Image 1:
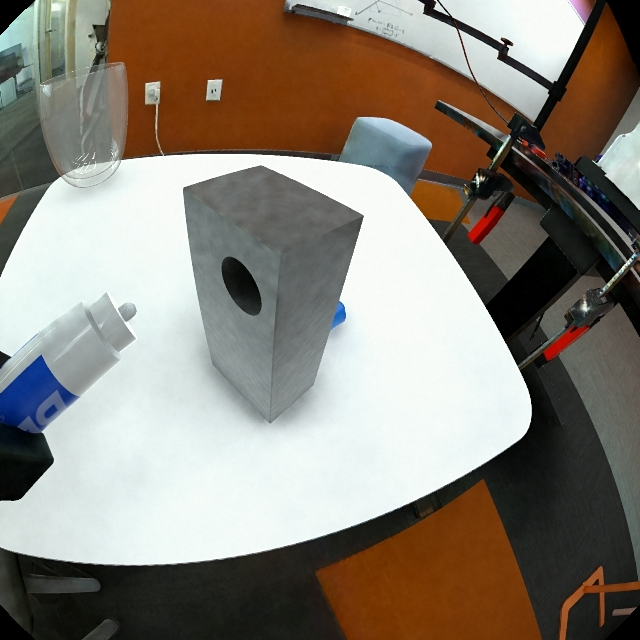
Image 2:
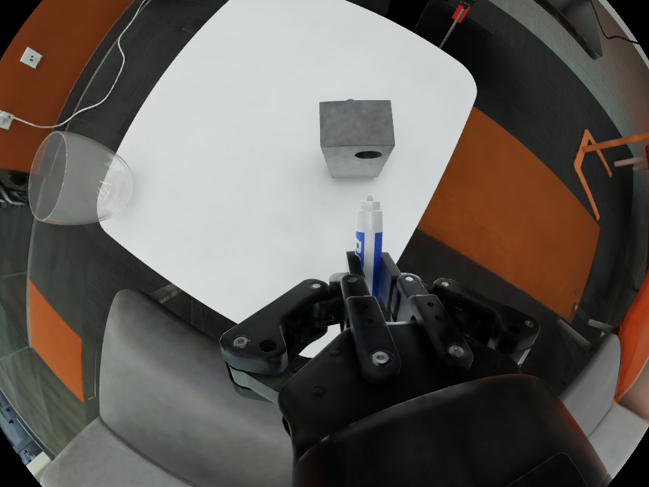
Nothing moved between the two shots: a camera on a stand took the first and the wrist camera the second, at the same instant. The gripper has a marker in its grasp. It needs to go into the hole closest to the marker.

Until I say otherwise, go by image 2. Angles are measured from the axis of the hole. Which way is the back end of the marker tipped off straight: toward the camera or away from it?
The back end is tipped away from the camera.
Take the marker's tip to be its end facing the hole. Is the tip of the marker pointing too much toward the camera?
Yes
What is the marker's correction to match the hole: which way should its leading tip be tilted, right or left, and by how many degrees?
Left, 3 degrees
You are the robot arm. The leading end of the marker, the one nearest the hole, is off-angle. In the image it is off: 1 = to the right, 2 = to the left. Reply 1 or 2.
1
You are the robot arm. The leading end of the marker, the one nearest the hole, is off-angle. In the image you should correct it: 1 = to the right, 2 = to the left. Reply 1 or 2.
2
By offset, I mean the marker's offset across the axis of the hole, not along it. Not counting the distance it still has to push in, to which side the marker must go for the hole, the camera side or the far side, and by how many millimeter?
To the far side, 11.6 mm.
